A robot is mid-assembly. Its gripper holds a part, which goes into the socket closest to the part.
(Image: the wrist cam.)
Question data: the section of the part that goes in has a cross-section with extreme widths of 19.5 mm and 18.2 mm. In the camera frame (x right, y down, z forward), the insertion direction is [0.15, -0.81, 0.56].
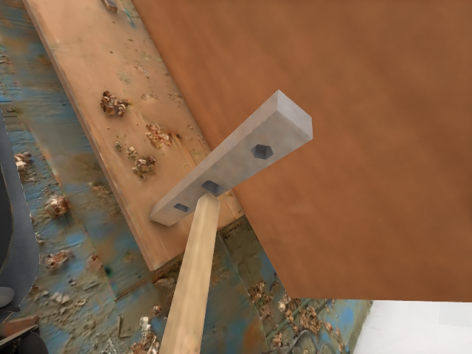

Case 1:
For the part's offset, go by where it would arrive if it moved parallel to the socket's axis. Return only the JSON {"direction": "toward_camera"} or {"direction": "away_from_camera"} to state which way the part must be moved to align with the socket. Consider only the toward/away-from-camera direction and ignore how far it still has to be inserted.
{"direction": "toward_camera"}
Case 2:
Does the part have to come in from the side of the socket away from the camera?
Yes
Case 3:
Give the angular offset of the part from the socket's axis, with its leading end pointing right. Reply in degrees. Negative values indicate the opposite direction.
-2
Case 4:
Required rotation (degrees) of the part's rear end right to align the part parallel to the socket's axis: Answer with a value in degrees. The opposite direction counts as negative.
-2
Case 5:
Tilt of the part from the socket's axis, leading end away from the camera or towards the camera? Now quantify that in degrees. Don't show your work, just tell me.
away, 24°
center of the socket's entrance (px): [212, 187]
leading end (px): [209, 199]
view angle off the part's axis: 39°
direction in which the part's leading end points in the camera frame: [0.01, -0.53, 0.85]
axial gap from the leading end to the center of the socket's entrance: 10.0 mm
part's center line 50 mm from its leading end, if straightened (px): [197, 245]
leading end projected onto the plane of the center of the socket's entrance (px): [211, 191]
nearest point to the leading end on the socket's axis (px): [210, 195]
